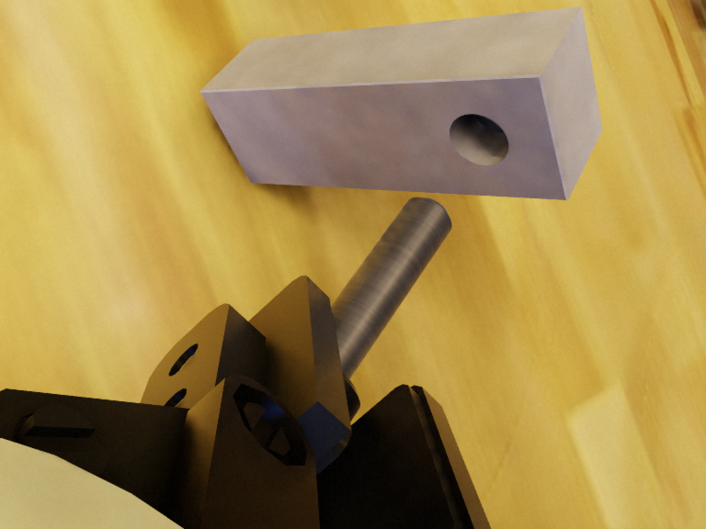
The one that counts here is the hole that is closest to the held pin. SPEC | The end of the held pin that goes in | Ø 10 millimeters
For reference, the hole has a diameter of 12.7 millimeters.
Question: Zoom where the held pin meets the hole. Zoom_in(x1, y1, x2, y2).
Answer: zoom_in(230, 70, 550, 390)
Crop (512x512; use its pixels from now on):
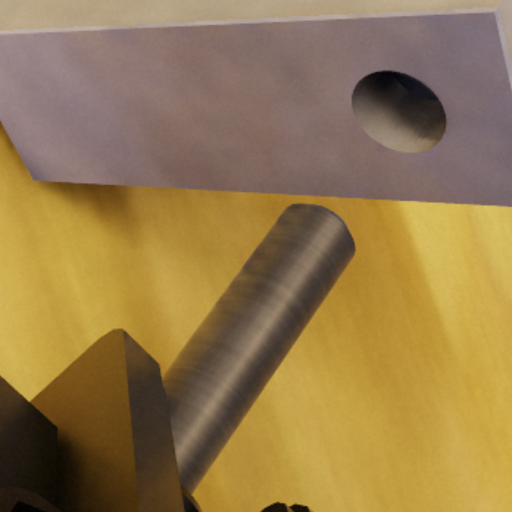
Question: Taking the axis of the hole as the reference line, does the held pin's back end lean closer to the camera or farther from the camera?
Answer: Farther
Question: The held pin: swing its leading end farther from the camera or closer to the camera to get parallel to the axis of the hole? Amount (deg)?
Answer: 5° farther
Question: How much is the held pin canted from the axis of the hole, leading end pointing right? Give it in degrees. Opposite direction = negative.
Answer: 2
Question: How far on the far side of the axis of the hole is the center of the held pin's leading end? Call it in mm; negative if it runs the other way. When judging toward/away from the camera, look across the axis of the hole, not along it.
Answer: 3.6
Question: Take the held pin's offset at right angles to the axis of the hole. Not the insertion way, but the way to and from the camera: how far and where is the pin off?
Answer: 3.6 mm too far from the camera
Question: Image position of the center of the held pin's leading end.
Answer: [324, 226]
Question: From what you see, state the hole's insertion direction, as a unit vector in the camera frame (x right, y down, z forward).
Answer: [0.48, -0.70, 0.54]
